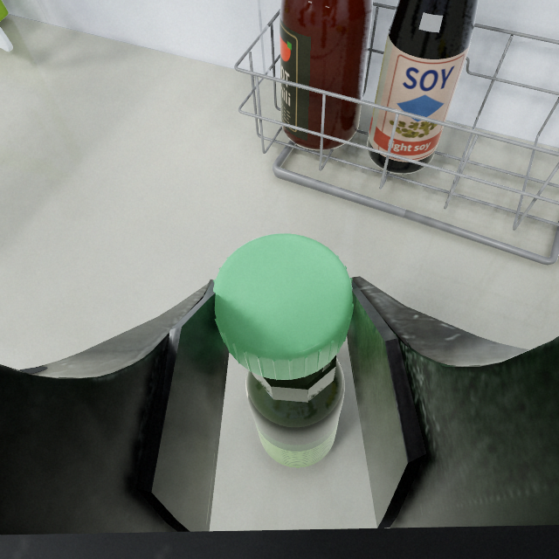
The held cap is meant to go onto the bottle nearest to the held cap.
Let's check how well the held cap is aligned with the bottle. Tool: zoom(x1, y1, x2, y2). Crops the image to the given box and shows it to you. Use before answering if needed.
zoom(140, 250, 350, 460)
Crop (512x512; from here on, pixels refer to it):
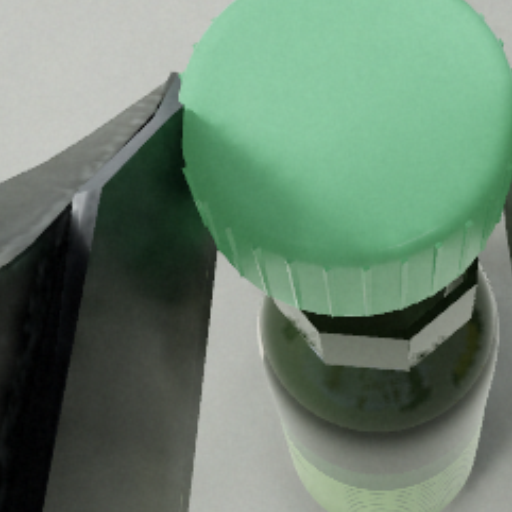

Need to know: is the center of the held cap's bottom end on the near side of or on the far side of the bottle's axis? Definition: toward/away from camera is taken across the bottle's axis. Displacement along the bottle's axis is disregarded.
near side

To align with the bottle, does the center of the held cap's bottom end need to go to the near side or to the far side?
far side

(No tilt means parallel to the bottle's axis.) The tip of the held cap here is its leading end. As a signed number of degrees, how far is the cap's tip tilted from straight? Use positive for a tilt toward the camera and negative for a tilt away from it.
-1.7°

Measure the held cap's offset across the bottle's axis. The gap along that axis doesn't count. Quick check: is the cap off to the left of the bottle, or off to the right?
It's off to the left.

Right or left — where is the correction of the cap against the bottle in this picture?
Right

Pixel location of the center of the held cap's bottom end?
(351, 166)

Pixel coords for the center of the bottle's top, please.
(373, 233)

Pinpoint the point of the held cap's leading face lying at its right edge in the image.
(507, 156)

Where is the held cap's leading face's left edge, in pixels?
(194, 175)

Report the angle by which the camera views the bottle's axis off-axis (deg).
22.4°

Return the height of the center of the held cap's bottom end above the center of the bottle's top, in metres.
0.0255 m

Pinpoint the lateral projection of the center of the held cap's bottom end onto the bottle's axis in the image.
(369, 150)

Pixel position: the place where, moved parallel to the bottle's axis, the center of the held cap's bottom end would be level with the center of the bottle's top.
(357, 247)
